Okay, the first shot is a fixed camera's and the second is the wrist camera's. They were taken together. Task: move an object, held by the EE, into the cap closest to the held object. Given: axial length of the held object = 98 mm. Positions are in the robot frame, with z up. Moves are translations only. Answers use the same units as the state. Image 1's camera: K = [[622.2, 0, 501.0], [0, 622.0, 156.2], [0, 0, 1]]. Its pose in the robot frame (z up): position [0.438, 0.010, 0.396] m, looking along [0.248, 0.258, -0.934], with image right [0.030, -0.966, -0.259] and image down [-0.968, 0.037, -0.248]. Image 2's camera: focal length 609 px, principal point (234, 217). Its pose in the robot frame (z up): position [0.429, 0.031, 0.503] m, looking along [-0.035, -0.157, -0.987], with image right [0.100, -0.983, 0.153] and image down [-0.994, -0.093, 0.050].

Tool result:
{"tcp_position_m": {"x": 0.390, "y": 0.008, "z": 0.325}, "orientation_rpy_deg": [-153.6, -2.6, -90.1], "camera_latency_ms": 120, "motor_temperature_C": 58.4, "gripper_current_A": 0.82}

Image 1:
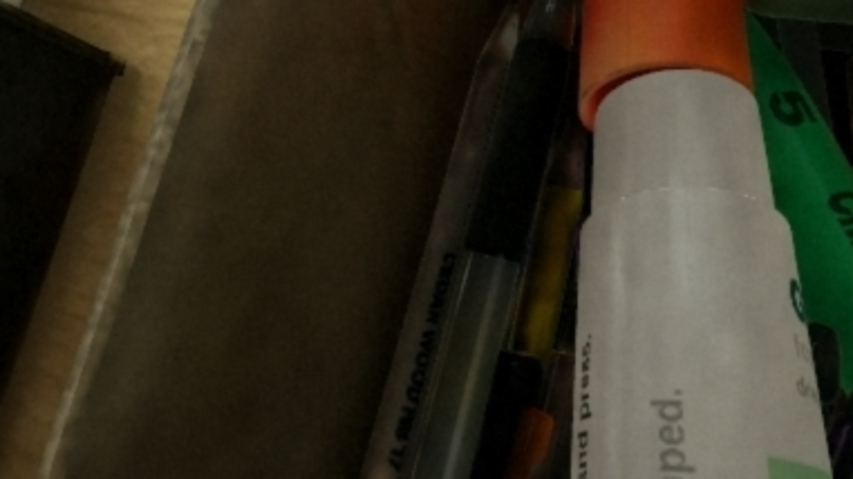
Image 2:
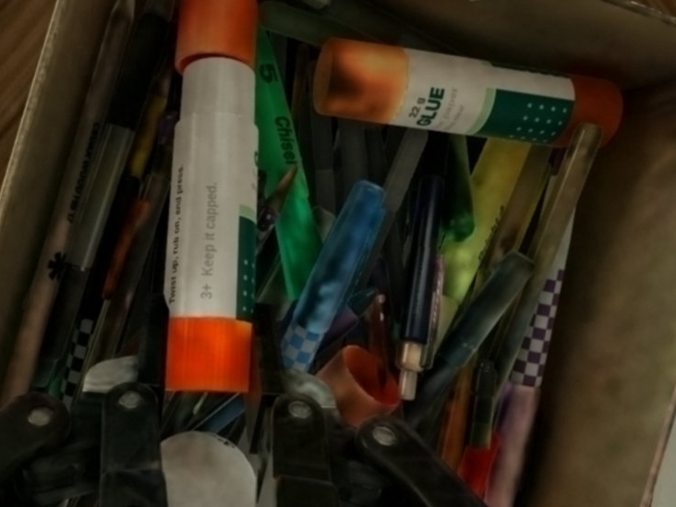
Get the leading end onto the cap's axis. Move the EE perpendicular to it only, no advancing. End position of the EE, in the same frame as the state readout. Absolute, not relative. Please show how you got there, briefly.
Now at {"x": 0.390, "y": 0.008, "z": 0.325}
Move by {"x": -0.001, "y": 0.001, "z": -0.003}
x: 0.390 - 0.001 = 0.389
y: 0.008 + 0.001 = 0.009
z: 0.325 - 0.003 = 0.322
=> {"x": 0.389, "y": 0.009, "z": 0.322}
